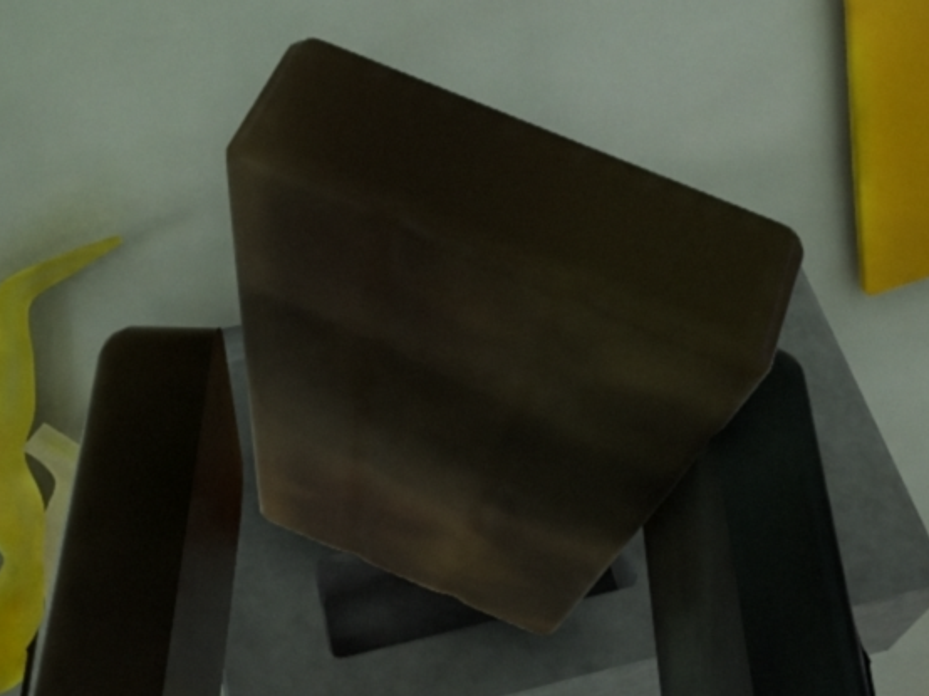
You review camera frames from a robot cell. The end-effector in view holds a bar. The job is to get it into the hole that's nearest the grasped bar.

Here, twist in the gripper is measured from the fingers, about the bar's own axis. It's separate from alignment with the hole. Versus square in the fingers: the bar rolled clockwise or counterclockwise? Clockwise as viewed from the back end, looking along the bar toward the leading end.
clockwise

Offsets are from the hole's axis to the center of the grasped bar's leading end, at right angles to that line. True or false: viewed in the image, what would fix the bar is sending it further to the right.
True

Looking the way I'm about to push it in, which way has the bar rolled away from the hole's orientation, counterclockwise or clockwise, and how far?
Clockwise, 35°.

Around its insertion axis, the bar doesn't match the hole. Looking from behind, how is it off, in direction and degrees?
Clockwise by 35°

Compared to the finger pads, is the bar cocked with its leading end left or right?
left

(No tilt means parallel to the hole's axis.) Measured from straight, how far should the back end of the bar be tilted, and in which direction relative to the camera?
5°, away from the camera

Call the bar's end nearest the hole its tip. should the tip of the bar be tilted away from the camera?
no

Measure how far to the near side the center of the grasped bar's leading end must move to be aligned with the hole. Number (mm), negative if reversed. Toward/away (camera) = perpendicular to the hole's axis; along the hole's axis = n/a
1.4

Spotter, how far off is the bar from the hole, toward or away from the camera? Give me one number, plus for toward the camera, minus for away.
-1.4 mm

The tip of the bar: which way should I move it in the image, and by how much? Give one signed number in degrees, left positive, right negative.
-6°
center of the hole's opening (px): [476, 572]
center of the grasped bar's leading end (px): [420, 536]
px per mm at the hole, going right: 9.2
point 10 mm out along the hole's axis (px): [477, 537]
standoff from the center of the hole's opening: 7.1 mm
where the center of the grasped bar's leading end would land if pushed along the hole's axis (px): [422, 560]
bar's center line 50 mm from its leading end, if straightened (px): [404, 266]
